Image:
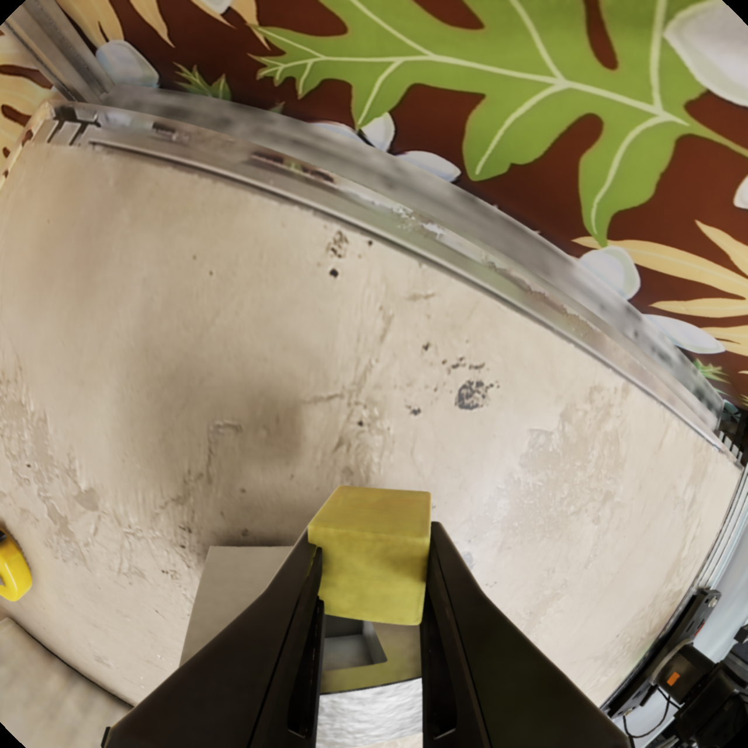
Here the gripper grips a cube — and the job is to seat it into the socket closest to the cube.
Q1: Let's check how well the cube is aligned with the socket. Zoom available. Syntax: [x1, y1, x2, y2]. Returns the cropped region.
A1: [200, 430, 500, 730]
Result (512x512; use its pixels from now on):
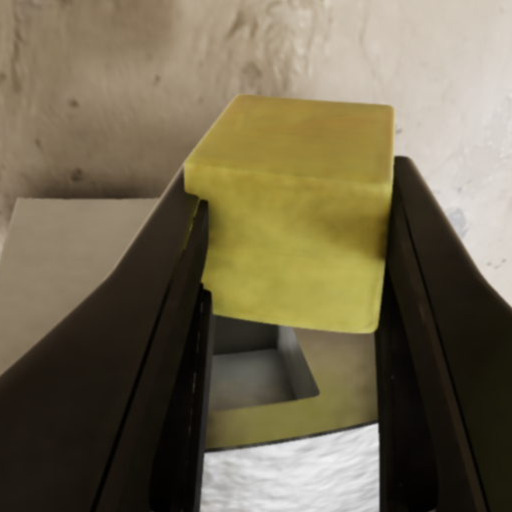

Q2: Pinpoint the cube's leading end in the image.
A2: (298, 274)

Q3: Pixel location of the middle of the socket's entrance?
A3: (218, 351)

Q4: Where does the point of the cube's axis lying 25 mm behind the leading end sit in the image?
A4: (301, 157)

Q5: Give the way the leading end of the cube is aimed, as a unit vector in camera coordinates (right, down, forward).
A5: [-0.02, 1.00, 0.06]

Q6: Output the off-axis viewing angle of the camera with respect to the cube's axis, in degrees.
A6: 51.2 degrees

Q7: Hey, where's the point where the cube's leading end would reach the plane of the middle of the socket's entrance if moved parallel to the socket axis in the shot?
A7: (294, 349)

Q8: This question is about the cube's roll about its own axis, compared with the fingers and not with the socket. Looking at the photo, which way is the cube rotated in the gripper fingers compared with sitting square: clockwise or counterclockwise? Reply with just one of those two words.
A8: clockwise

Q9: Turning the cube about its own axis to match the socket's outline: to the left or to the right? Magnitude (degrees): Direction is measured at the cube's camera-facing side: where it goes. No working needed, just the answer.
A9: Right, 25.1 degrees

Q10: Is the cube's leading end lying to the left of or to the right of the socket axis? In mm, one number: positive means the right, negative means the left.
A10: 15

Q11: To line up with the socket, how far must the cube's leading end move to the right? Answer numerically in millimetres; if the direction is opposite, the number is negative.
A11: -15

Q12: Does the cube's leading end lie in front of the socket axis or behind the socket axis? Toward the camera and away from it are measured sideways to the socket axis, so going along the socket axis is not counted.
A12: Behind

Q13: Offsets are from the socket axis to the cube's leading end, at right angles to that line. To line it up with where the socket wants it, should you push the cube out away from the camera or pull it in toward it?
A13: Pull in

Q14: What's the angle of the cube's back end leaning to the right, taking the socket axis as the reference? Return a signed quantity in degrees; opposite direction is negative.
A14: -0.9

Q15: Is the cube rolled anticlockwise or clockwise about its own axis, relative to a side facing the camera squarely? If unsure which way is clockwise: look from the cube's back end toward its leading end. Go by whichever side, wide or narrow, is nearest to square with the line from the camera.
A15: Clockwise
